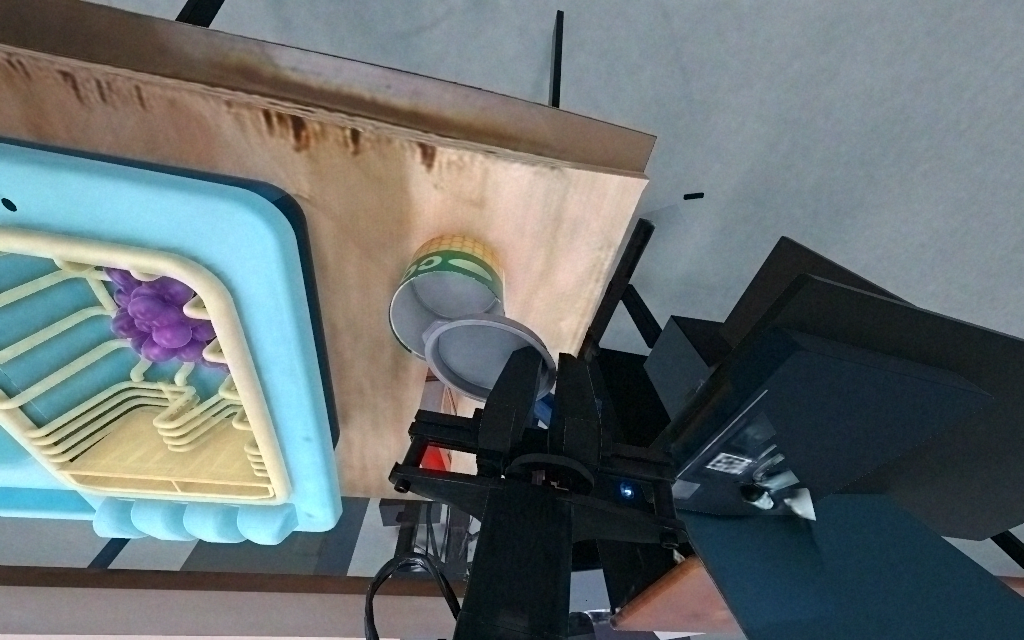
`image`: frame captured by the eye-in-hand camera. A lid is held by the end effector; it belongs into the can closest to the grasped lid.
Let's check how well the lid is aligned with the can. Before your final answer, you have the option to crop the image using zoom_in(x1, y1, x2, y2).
zoom_in(270, 170, 640, 540)
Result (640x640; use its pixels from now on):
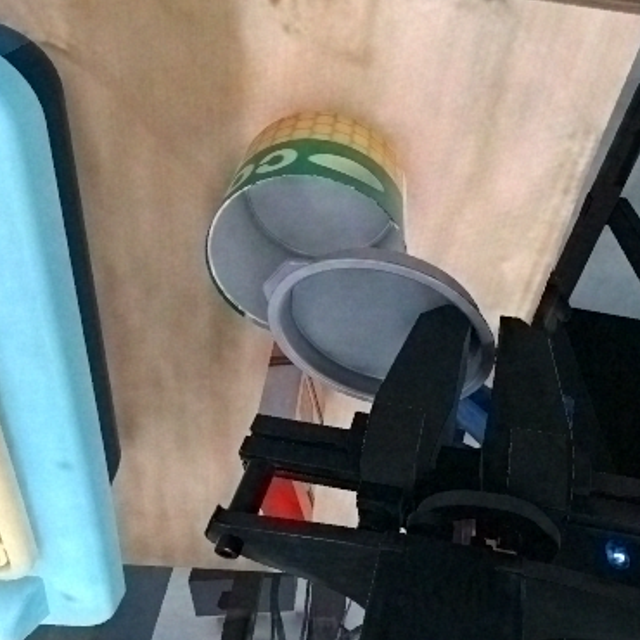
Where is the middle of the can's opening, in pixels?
[309, 262]
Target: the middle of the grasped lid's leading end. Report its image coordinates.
[386, 319]
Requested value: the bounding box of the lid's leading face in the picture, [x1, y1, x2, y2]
[292, 246, 483, 377]
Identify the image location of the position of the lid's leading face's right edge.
[483, 344]
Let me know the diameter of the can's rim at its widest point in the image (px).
195
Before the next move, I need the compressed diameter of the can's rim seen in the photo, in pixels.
156
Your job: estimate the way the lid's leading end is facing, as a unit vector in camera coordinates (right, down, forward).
[0.19, -0.70, 0.69]
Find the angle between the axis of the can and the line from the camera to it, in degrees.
36
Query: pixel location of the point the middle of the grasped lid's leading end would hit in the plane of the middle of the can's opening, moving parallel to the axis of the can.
[387, 261]
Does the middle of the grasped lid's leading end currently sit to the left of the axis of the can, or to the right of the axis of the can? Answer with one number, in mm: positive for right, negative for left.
25.4
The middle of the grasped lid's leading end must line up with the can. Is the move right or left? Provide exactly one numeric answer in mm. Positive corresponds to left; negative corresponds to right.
25.4
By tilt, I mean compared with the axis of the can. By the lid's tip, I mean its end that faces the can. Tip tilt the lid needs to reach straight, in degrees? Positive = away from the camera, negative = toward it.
+12°
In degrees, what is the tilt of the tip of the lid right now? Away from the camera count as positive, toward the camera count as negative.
-12°
